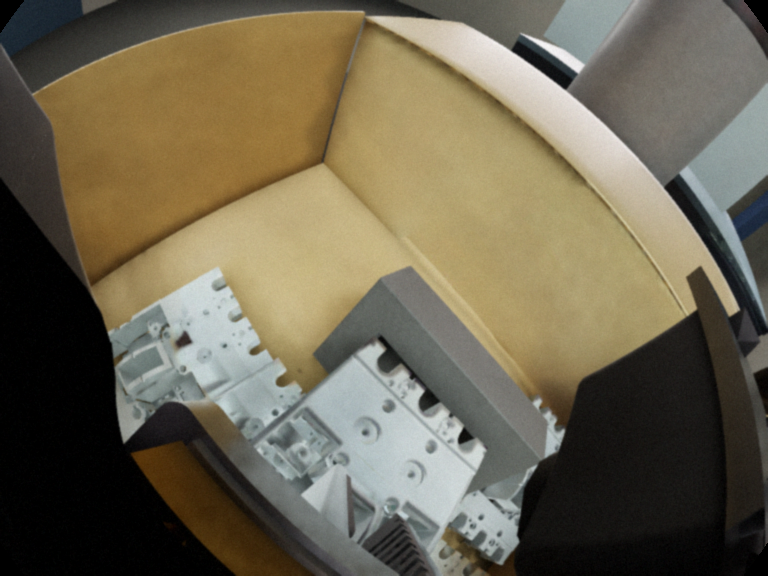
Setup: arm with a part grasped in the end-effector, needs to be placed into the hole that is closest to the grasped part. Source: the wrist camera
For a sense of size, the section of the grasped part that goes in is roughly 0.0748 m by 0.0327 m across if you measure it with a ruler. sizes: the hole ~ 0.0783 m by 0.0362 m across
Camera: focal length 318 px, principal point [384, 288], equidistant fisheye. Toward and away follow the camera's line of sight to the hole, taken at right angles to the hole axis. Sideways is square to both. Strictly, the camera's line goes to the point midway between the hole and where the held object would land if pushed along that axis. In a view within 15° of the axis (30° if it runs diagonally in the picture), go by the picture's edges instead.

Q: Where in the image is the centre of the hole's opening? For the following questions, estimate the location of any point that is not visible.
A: [407, 405]

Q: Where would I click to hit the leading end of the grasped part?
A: [413, 407]

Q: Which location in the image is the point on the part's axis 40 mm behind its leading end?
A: [365, 467]

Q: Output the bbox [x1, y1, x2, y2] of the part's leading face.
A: [345, 335, 487, 463]

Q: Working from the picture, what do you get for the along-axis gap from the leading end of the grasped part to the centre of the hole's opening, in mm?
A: 14.4 mm

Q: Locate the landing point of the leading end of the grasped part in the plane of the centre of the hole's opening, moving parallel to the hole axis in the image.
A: [424, 392]

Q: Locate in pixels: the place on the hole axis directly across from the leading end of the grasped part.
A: [395, 419]

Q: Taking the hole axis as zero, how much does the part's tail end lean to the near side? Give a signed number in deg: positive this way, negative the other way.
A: -12

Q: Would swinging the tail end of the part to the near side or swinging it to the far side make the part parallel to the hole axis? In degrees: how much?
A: near side, 12°

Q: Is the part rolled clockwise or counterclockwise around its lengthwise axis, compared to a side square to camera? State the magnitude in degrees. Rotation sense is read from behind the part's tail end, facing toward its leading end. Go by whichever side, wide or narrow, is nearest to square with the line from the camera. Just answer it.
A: clockwise, 14°

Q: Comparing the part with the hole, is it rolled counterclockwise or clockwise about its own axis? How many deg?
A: counterclockwise, 1°

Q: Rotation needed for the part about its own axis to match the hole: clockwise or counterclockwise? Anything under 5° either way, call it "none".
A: none

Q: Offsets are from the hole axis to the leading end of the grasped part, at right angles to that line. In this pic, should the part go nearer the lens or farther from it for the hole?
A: Farther

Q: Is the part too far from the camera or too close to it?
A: Too close to the camera, by 13.8 mm.
